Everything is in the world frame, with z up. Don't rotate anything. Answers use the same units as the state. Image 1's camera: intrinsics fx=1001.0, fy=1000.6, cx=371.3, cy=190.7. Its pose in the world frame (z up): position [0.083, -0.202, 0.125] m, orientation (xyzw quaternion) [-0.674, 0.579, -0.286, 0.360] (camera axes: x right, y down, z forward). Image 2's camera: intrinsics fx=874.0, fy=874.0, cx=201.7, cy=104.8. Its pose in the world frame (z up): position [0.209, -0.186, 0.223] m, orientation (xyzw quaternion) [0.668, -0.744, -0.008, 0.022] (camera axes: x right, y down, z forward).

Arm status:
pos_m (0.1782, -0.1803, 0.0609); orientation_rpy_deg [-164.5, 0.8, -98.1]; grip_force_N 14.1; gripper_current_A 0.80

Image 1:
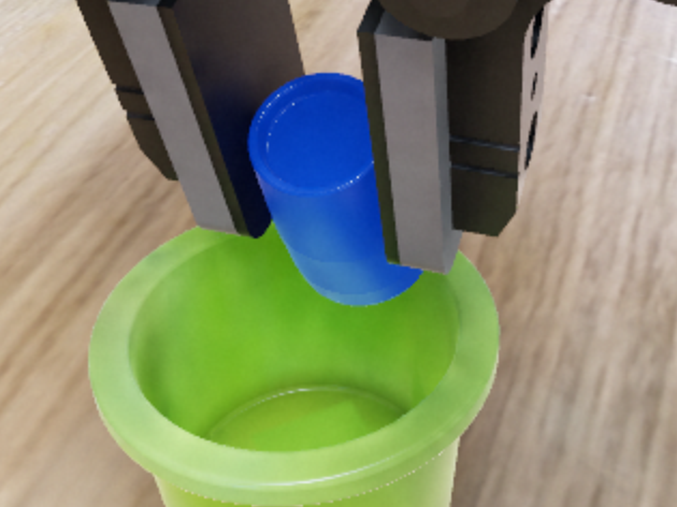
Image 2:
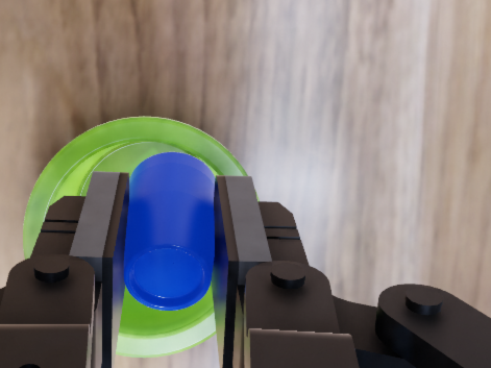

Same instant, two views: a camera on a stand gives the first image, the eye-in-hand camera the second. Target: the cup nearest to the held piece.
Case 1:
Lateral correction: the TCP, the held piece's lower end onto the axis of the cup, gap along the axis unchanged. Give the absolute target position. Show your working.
Now at (0.1782, -0.1803, 0.0609)
Move by (-0.0106, 0.0074, 0.0000)
x: 0.1782 - 0.0106 = 0.1676
y: -0.1803 + 0.0074 = -0.1729
z: 0.0609 + 0.0000 = 0.0609
Final answer: (0.1676, -0.1729, 0.0609)
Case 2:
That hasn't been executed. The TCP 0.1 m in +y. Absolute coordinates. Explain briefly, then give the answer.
Now at (0.1782, -0.1803, 0.0609)
Move by (0.0000, 0.1000, 0.0000)
x: 0.1782 + 0.0000 = 0.1782
y: -0.1803 + 0.1000 = -0.0803
z: 0.0609 + 0.0000 = 0.0609
Final answer: (0.1782, -0.0803, 0.0609)
